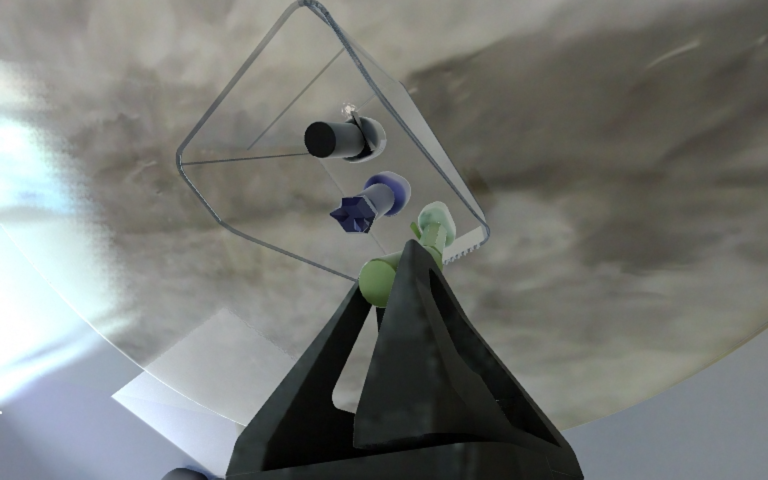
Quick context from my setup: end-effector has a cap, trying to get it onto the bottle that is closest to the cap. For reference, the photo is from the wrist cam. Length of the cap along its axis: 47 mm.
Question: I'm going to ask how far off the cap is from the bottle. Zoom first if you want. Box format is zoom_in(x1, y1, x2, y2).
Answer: zoom_in(350, 240, 490, 380)
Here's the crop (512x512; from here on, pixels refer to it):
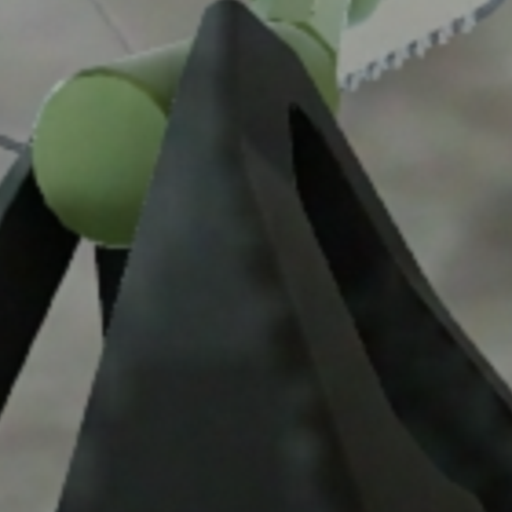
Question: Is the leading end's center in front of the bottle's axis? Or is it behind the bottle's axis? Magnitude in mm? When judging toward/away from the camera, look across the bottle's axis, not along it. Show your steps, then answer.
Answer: Leading end at (269, 92), bottle at (284, 67)
Gap along the axis ≈ 7.0 mm
Pushed straight on, it lands at (275, 73)
Its miss has a component of 7.7 px away from the viewer
Scale that way ≈ 6.17 px/mm
Offset = 7.7 / 6.17 = 1.2 mm
=> behind, 1.2 mm
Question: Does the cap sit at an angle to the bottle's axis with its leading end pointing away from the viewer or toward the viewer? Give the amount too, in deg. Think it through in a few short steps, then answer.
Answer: Leading end at (269, 92)
30 mm back along its center line: (177, 130)
If it were straight, that would be at (237, 202)
The difference has a component of 42.3 px toward the viewer
At about 7.57 px/mm, that's 42.3 / 7.57 = 5.6 mm
Its tail end leans asin(5.6 / 30) = 11° that way, so its leading end points away from the viewer
=> away, 11°
